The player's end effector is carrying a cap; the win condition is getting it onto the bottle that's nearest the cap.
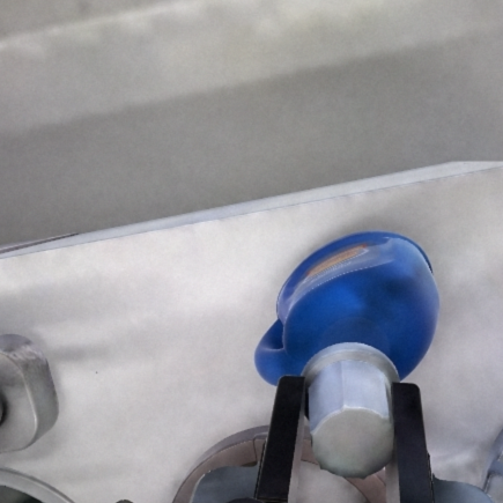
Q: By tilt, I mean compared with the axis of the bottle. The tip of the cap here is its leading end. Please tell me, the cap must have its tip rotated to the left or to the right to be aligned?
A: To the right.
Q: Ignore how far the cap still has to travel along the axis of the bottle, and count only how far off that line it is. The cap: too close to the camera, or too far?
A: Too close
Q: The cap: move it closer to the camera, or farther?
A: Farther
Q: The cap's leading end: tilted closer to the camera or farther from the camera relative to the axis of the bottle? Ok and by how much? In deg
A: 10° closer
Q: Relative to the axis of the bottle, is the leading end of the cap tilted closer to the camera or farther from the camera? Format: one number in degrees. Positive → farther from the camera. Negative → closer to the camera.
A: -10
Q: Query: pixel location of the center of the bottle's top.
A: [352, 351]
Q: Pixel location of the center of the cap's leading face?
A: [349, 386]
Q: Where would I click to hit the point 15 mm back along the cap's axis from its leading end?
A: [352, 420]
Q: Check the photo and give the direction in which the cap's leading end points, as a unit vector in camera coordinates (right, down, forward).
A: [-0.02, -0.36, 0.93]
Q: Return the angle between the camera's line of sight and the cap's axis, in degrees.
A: 32
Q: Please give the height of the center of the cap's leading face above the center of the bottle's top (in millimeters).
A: 33
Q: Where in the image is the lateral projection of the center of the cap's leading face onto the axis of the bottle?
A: [349, 392]
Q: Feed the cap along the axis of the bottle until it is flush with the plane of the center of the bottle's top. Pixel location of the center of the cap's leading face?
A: [352, 346]
